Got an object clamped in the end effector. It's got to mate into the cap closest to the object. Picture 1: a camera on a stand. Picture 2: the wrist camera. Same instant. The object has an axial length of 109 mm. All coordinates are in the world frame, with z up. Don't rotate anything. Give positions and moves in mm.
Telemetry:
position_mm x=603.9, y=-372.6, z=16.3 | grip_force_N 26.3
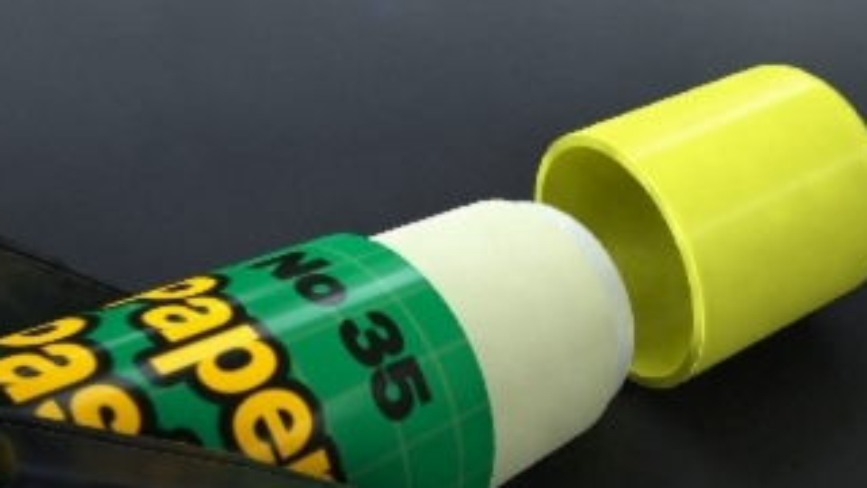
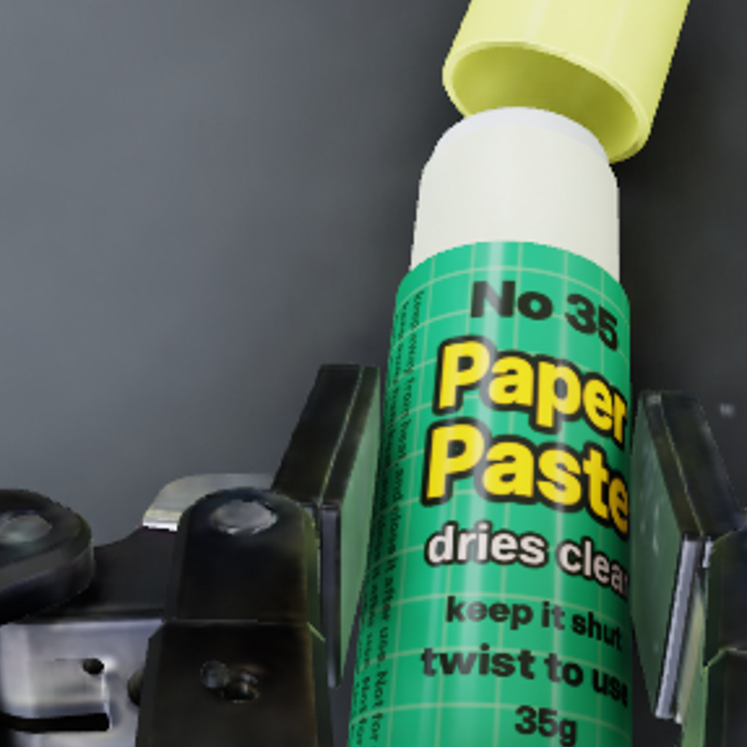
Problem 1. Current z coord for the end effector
16.3
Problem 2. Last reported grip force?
26.3 N
